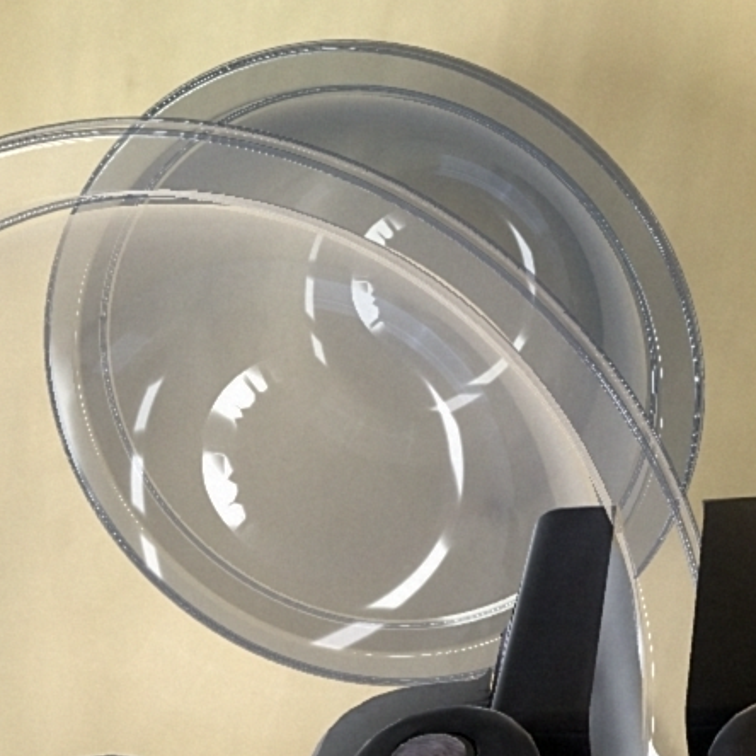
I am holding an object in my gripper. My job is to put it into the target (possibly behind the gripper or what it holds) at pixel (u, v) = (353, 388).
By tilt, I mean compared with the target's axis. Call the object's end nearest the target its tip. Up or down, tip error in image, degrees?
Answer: Down 4°
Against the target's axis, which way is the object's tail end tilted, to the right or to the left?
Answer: Right
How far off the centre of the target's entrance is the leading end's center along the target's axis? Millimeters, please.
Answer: 21.4 mm
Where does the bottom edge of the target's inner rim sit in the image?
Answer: (357, 654)
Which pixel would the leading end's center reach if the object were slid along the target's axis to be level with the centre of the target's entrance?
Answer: (359, 406)
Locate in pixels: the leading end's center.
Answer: (316, 465)
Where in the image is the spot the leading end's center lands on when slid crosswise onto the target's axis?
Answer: (309, 446)
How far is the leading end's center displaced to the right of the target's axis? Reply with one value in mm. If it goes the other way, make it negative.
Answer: +0.8
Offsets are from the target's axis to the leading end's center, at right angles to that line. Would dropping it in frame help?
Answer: No
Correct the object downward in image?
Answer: No
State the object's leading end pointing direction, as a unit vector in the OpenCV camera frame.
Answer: [0.19, -0.21, 0.96]
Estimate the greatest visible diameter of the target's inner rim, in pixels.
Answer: 599 px
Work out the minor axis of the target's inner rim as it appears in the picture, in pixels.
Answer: 542 px
